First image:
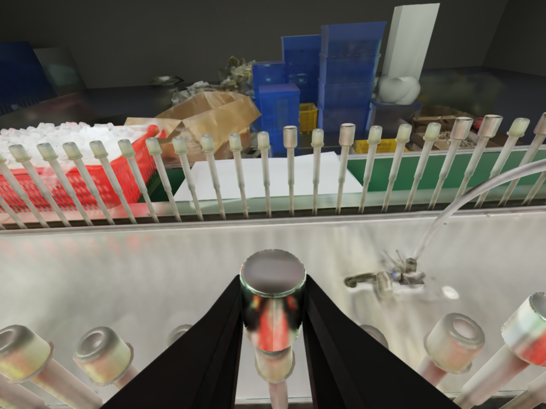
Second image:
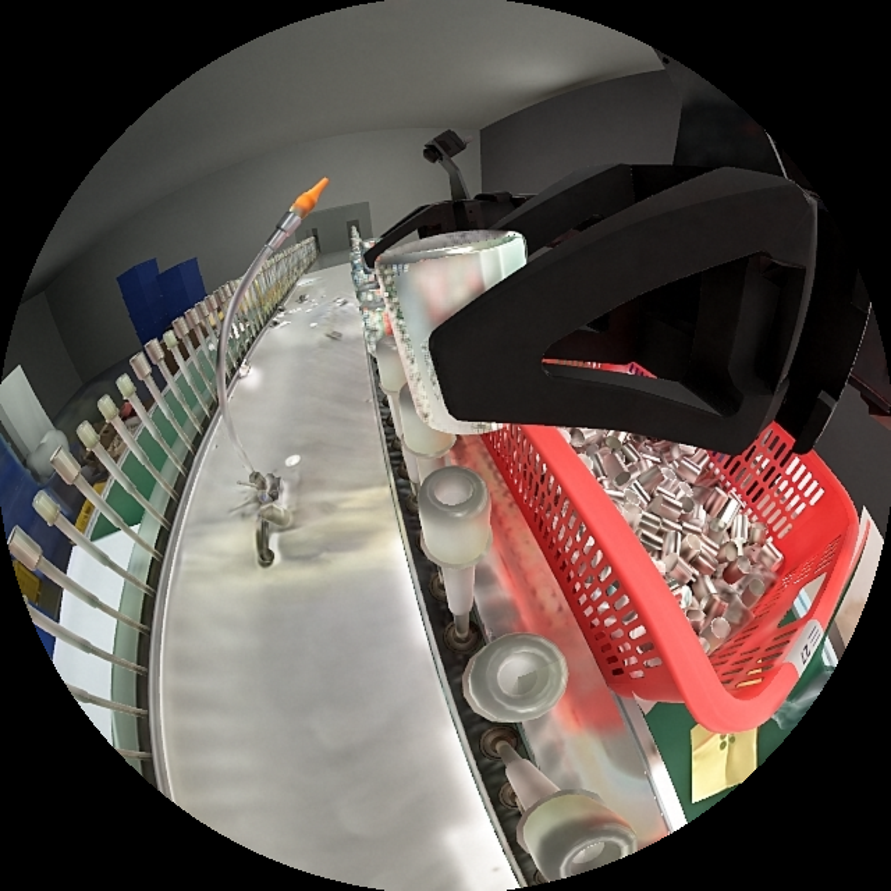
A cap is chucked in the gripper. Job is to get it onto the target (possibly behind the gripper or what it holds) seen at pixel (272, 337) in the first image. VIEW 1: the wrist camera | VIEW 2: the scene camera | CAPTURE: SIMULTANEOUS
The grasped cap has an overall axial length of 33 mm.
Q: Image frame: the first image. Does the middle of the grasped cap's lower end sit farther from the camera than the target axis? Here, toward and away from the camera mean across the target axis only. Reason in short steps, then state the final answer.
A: The first image: lower end at [272, 322], target at [272, 337]
The second image: lower end at [474, 395], target at [453, 487]
Let g be the gap along the axis, d the offset away from the first image's camera, and s the offset to the right in the first image
s ≈ 0.9 mm
In the first image it looks 6.0 mm out along the axis: 0.42 g + 0.91 d - 0.01 s = 6.0
In the second image it looks 19.3 mm out along the axis: 0.62 g - 0.28 d + 0.73 s = 19.3
Solving: g = 27.4 mm, d = -6.0 mm
Final answer: no
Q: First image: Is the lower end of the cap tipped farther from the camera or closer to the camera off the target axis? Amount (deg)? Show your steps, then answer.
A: If it were straight, the cap would be seen about 28° from end-on
It's seen about 35° from end-on
Its rear end leans 35 - 28 = 7° farther from the camera, so its lower end points closer to the camera
Final answer: 7 degrees closer
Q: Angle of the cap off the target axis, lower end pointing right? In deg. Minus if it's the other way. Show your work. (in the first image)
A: Lower end at [272, 322]
30 mm back along its center line: [273, 273]
If it were straight, that would be at [268, 281]
The difference has a component of 5.4 px right
At about 2.63 px/mm, that's 5.4 / 2.63 = 2.1 mm
Its rear end leans asin(2.1 / 30) = 4° that way, so its lower end points left
Final answer: -4
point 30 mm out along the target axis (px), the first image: [269, 307]
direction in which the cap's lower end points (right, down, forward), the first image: [-0.01, 0.88, 0.48]
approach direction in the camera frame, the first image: [0.05, 0.81, 0.59]
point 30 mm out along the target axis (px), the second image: [449, 393]
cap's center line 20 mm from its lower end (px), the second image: [459, 305]
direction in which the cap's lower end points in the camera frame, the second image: [0.18, 0.73, 0.66]
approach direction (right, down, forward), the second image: [0.04, 0.72, 0.69]
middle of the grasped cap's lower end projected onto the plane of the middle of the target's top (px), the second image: [472, 478]
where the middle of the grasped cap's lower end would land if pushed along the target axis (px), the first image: [275, 349]
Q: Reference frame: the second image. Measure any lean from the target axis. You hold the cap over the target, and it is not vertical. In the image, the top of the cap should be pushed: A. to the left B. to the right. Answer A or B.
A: B
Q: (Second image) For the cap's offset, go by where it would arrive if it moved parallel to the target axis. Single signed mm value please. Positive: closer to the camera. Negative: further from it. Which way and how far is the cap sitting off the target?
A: -3.2
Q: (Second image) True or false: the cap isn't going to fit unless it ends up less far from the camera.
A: True
